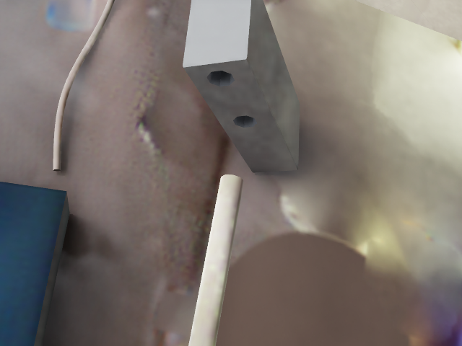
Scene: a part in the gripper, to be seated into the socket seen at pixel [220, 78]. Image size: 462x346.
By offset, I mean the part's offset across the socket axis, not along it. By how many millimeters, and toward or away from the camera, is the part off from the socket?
8 mm toward the camera.

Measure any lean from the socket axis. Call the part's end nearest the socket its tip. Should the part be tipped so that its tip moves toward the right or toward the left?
Its tip should move toward the left.

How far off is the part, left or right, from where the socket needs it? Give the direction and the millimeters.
5 mm right

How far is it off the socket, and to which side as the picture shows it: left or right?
5 mm to the right
